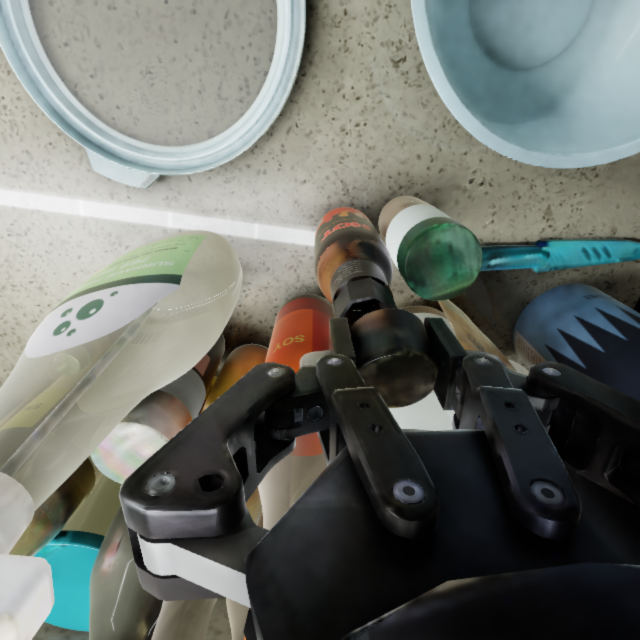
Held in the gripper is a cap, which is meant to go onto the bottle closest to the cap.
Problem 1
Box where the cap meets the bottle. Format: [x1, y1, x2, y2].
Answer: [300, 270, 440, 410]
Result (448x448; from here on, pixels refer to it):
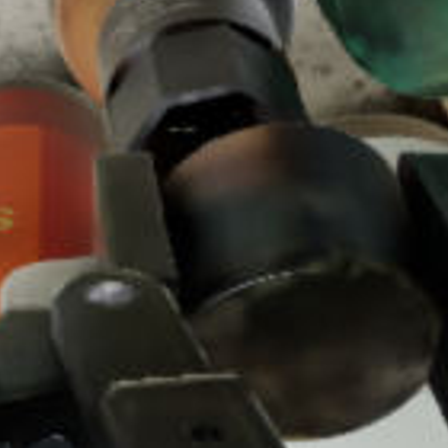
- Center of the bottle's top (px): (220, 175)
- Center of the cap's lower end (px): (274, 218)
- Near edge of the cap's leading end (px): (246, 126)
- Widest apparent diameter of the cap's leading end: 256 px
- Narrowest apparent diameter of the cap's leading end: 180 px
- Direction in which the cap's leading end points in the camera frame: [-0.01, -0.66, 0.75]
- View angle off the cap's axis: 45°
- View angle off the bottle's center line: 28°
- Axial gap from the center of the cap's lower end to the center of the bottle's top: 5 mm
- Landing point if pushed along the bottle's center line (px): (268, 200)
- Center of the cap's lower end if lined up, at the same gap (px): (225, 193)
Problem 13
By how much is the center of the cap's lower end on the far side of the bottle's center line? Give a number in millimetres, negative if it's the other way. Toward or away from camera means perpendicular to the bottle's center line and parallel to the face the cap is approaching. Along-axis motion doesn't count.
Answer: 6
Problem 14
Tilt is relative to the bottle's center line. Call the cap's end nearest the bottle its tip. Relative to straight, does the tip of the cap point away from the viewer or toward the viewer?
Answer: toward
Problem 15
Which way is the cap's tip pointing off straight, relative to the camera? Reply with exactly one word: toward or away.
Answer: toward
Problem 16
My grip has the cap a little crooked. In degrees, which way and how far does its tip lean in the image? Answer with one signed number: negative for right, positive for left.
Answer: -4°
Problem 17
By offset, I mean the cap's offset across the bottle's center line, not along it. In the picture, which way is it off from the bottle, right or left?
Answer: right
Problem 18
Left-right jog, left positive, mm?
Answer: 5 mm
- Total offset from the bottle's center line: 8 mm
